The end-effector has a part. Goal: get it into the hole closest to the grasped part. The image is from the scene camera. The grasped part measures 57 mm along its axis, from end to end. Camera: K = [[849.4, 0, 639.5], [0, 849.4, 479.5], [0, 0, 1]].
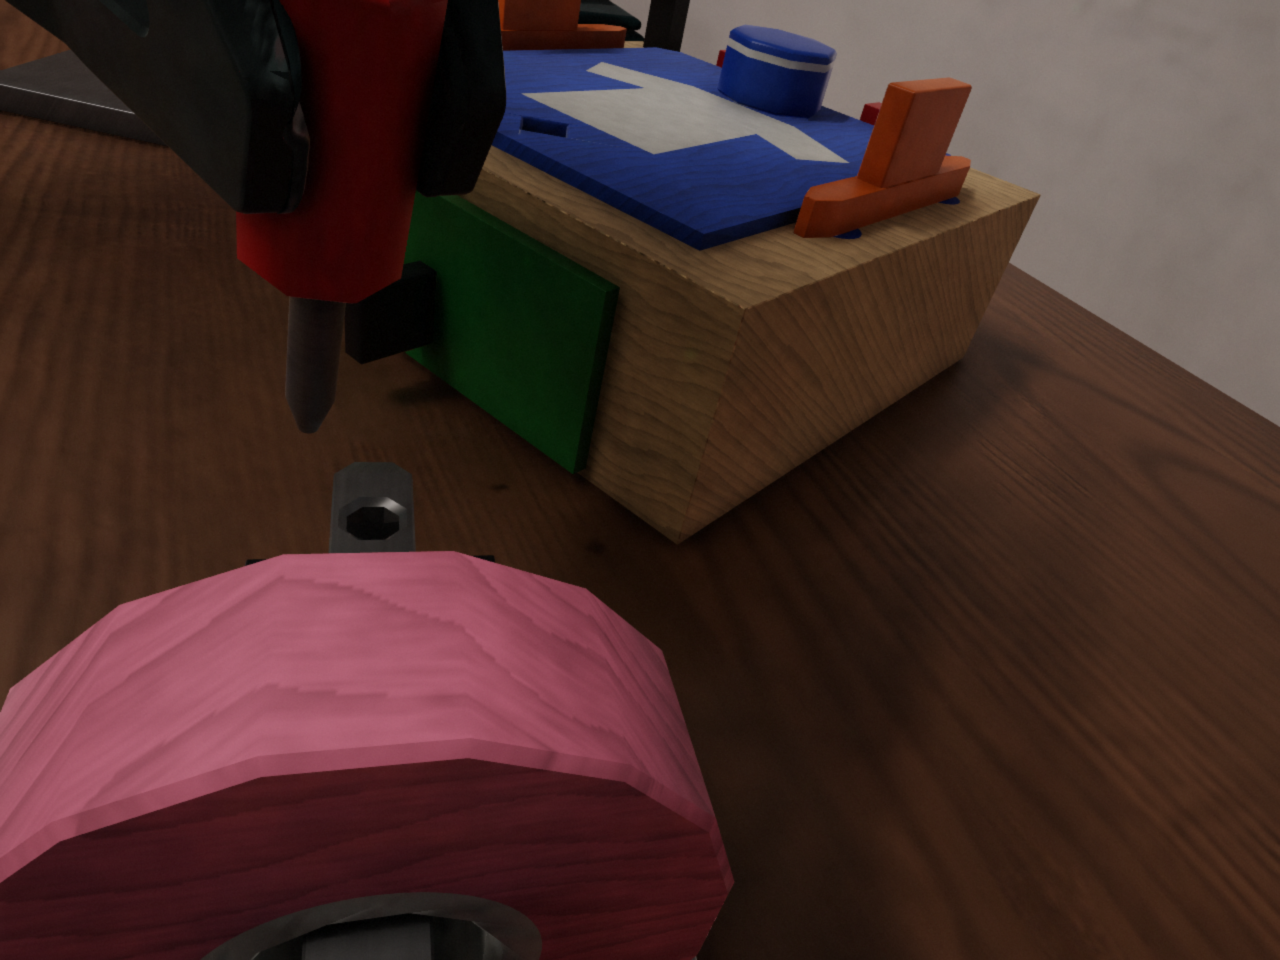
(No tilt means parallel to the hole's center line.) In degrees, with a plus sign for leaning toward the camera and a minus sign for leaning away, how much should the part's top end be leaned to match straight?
-15.2°
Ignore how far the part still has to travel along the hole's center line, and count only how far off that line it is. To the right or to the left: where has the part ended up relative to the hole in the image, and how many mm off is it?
To the left, 8 mm
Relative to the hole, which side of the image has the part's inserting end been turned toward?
Left
